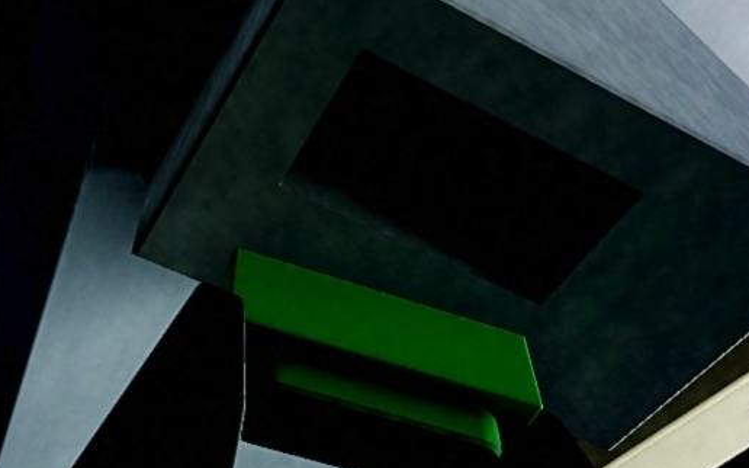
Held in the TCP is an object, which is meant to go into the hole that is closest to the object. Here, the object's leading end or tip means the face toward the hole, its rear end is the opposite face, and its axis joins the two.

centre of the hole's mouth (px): (460, 189)
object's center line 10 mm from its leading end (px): (361, 421)
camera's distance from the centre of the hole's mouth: 9.7 cm
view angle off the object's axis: 46.7 degrees
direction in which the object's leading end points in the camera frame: [0.05, -0.63, 0.78]
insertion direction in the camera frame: [0.03, -0.60, 0.80]
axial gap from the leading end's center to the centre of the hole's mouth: 13.5 mm
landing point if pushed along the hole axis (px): (355, 245)
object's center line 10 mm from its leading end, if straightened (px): (362, 418)

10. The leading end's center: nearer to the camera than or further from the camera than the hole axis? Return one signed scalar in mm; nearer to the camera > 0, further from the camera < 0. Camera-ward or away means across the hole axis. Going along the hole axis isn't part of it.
-5.8

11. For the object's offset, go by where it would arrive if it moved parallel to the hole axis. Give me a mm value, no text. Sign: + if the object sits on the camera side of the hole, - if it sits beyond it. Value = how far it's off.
-5.8

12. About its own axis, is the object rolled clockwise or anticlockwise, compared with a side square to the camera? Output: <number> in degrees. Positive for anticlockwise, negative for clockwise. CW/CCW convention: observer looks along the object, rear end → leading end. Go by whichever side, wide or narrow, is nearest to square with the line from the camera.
-24.3

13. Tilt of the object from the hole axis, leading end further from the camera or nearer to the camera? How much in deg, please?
nearer, 1.6 degrees

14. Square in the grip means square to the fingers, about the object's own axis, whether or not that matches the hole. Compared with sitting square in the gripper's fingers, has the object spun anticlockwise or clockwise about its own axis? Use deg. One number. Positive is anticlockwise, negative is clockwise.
5.7

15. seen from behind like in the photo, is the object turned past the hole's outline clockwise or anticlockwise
anticlockwise

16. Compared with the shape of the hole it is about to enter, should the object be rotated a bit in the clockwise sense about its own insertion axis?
Yes

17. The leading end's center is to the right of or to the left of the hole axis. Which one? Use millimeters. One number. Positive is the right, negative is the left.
-11.4
